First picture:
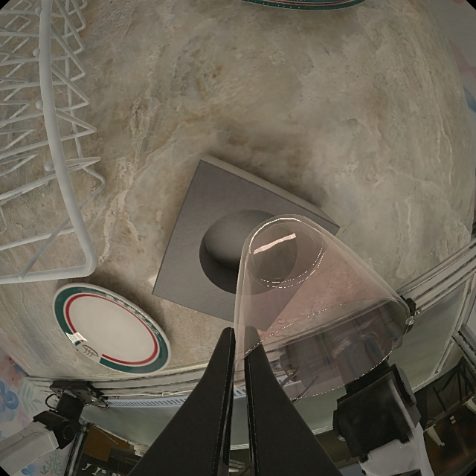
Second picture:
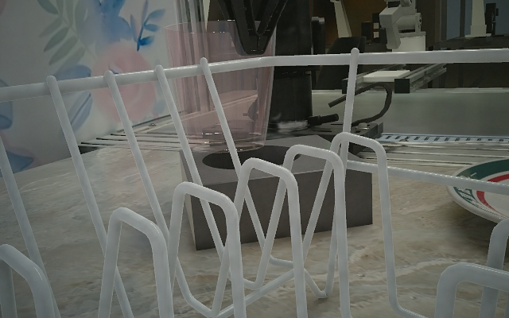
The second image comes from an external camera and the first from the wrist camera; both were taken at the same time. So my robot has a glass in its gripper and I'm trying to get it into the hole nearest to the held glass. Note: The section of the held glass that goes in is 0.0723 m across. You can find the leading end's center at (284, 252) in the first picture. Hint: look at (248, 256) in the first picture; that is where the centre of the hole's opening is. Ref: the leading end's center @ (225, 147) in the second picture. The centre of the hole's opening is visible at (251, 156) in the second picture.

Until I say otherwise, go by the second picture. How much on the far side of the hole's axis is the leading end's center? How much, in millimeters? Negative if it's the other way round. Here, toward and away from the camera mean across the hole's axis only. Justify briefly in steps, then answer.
The second picture: leading end at (225, 147), hole at (251, 156)
The first picture: leading end at (284, 252), hole at (248, 256)
Let g be the gap along the axis, d the offset away from the second picture's camera, and s the offset to the right in the second picture
s ≈ -19.1 mm
In the second picture it looks 8.3 mm out along the axis: 0.97 g + 0.23 d + 0.01 s = 8.3
In the first picture it looks 25.7 mm across the axis (right is positive): 0.75 d - 0.66 s = 25.7
Solving: g = 4.6 mm, d = 17.5 mm
So: 17.5

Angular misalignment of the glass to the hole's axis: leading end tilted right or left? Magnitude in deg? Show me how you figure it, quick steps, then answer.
Leading end at (225, 147)
50 mm back along its center line: (222, 82)
If it were straight, that would be at (220, 82)
The difference has a component of 2.5 px right
At about 1.32 px/mm, that's 2.5 / 1.32 = 1.9 mm
Its rear end leans asin(1.9 / 50) = 2° that way, so its leading end points left
So: 2 deg left
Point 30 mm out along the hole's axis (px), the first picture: (251, 280)
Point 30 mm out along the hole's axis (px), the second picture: (248, 116)
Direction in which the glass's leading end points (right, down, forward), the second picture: [0.04, 0.99, 0.16]
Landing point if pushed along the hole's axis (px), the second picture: (226, 153)
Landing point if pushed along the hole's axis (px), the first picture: (282, 249)

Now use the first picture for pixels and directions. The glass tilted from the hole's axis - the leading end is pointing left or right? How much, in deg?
1 deg left

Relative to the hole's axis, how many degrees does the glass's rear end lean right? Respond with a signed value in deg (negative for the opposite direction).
1
